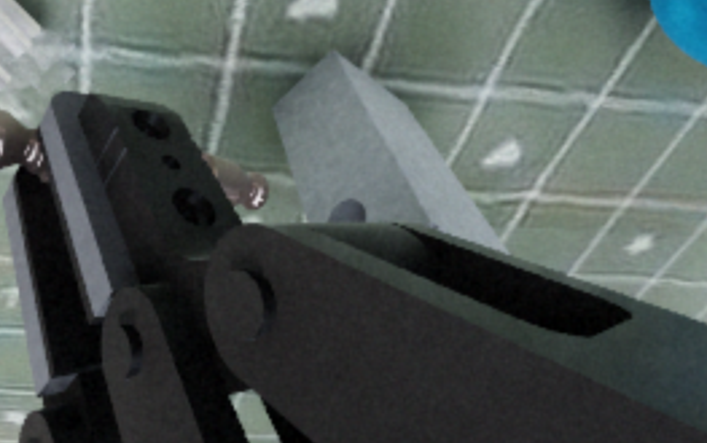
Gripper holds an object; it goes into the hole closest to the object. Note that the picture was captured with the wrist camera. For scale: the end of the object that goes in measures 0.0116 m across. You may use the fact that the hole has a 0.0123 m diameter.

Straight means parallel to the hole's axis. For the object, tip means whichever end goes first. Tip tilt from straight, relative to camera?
6° away from the camera.
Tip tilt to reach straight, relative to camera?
6° toward the camera.
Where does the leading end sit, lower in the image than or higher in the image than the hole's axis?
lower
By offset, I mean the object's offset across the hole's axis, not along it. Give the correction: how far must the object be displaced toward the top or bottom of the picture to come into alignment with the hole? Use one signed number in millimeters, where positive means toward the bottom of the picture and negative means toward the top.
-4 mm
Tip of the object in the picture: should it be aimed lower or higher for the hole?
lower
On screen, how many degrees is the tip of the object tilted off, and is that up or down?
13°, up
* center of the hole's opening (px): (345, 222)
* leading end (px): (257, 191)
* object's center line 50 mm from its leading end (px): (36, 146)
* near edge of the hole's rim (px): (362, 231)
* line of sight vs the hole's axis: 46°
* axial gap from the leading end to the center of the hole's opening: 29 mm
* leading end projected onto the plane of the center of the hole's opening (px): (344, 239)
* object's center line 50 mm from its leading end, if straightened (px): (57, 81)
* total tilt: 15°
